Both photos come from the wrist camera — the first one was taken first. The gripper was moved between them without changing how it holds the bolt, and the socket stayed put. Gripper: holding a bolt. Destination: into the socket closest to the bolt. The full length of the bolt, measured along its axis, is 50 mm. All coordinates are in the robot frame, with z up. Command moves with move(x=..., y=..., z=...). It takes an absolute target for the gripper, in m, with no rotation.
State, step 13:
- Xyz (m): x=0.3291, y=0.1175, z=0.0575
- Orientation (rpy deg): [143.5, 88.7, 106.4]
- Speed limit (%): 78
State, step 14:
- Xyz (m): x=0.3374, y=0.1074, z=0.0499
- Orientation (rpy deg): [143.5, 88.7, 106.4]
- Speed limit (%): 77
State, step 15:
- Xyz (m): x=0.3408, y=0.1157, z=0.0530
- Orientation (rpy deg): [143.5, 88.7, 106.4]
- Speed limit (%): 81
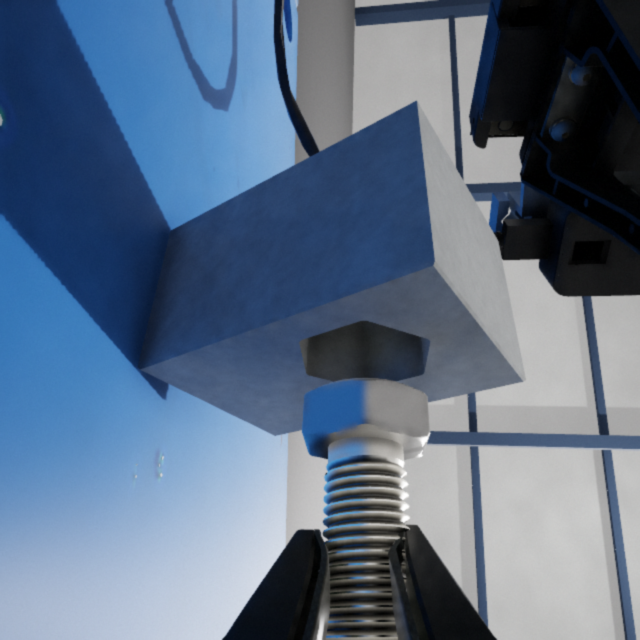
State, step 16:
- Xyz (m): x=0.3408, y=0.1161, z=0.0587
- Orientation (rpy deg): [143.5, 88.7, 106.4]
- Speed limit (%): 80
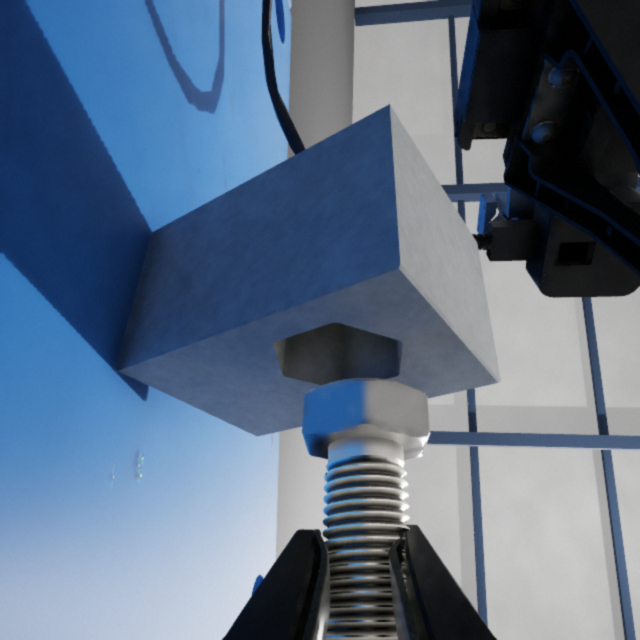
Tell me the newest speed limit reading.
80%
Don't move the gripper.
move(x=0.3408, y=0.1161, z=0.0587)
